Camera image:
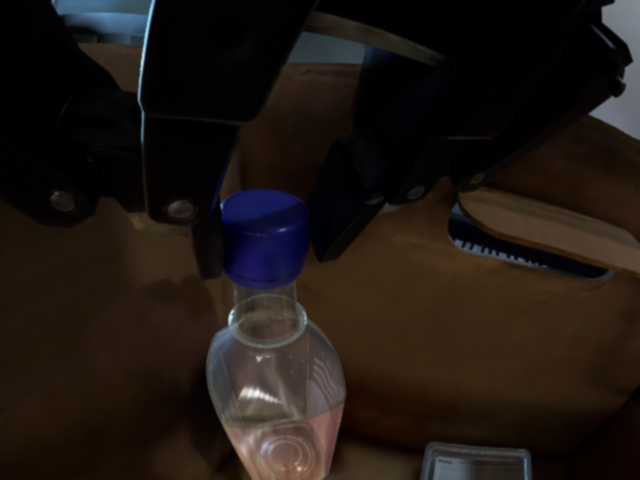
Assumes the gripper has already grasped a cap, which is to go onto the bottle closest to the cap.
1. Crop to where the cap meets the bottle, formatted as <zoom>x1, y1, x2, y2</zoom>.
<zoom>200, 180, 360, 340</zoom>
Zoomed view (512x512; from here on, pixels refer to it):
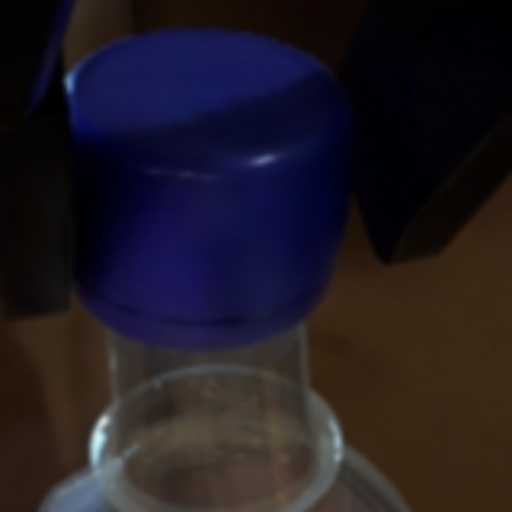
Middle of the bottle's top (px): (205, 319)
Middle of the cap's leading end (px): (199, 259)
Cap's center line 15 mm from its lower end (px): (202, 143)
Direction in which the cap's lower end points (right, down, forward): [-0.14, 0.82, 0.56]
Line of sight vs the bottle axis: 57 degrees
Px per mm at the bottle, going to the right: 8.7
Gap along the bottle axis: 8.2 mm
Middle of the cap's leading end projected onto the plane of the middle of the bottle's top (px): (203, 322)
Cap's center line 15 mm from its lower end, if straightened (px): (192, 131)
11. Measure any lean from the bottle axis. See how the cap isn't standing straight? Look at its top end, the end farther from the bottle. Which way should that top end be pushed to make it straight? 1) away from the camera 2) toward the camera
1
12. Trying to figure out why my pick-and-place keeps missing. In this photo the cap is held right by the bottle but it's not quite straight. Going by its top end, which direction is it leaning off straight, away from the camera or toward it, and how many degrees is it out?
Toward the camera, 10°
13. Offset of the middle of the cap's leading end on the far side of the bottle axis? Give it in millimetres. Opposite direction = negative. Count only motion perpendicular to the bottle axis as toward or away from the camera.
-0.5
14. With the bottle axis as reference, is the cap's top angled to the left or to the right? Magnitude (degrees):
4 degrees right
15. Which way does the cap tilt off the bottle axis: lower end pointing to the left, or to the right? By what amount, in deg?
4 degrees left
